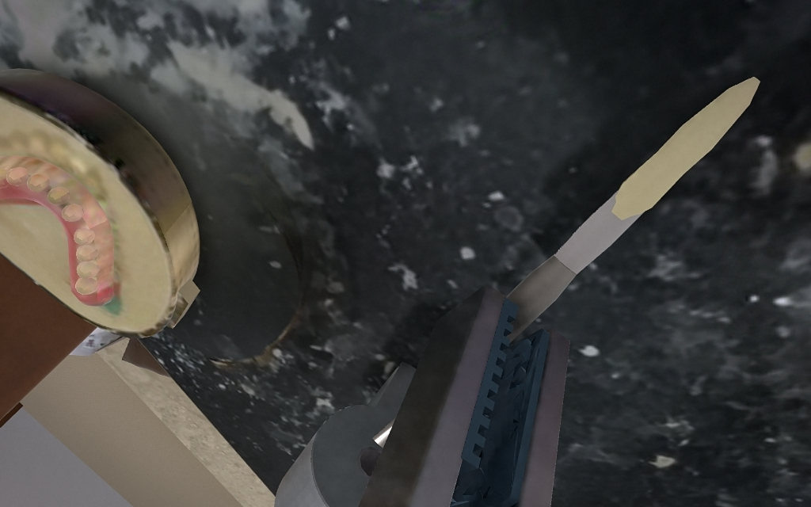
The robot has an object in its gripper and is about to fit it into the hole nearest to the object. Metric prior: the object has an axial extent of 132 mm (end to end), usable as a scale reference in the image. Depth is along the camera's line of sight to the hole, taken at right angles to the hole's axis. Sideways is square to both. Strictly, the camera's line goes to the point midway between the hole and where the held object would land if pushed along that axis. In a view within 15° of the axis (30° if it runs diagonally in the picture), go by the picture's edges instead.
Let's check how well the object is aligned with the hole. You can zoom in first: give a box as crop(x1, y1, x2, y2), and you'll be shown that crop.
crop(290, 367, 430, 507)
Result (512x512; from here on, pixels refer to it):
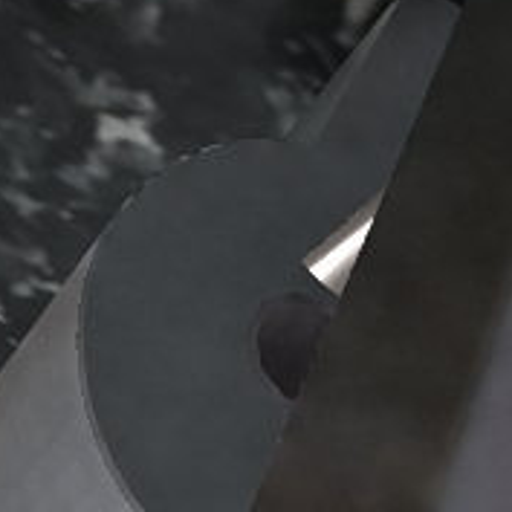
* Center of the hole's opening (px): x=306, y=354
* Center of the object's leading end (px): x=329, y=281
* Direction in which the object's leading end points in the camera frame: [-0.57, 0.70, 0.43]
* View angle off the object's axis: 47 deg
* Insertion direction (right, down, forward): [-0.44, 0.67, 0.60]
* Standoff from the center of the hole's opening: 22.5 mm
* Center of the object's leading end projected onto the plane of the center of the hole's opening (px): x=228, y=389
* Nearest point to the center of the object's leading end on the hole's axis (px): x=410, y=247
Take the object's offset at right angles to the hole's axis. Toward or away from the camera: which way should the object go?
Away from the camera
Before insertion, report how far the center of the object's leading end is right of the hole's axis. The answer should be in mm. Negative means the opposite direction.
-3.0
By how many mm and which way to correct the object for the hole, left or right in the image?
3.0 mm right
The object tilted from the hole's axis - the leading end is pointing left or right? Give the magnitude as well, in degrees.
2 deg left
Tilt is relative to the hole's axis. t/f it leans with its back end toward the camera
false
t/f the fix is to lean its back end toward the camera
true
